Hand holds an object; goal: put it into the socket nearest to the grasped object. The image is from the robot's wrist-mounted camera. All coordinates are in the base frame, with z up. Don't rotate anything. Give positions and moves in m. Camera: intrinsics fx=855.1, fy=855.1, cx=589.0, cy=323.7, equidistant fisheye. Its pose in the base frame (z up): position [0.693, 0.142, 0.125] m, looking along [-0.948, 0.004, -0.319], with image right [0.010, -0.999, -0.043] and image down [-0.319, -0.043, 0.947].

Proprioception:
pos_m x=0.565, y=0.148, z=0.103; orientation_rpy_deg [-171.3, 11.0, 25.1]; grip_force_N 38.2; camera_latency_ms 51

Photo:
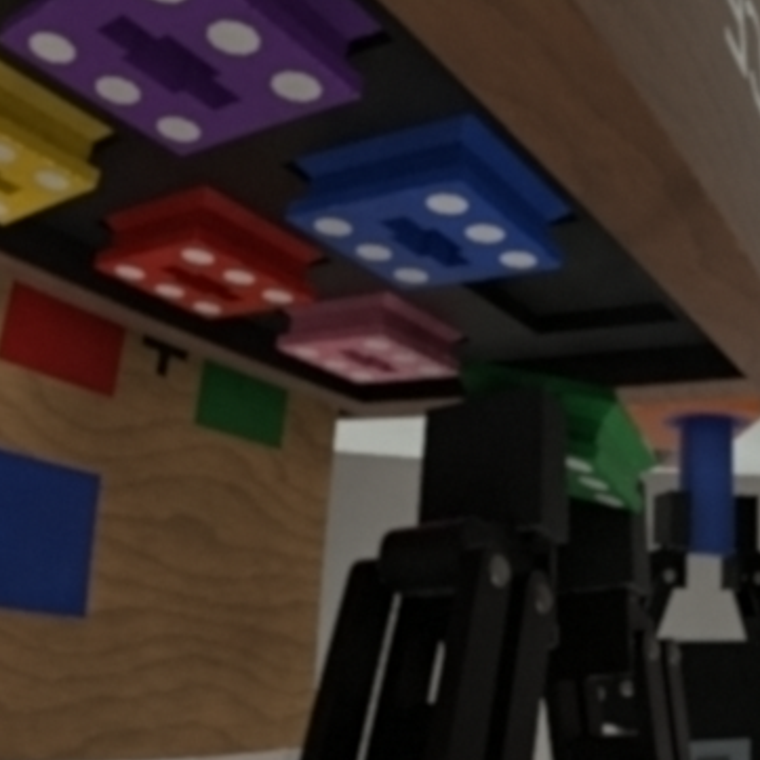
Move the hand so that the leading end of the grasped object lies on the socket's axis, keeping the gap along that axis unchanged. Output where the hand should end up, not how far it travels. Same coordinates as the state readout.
x=0.561, y=0.148, z=0.103
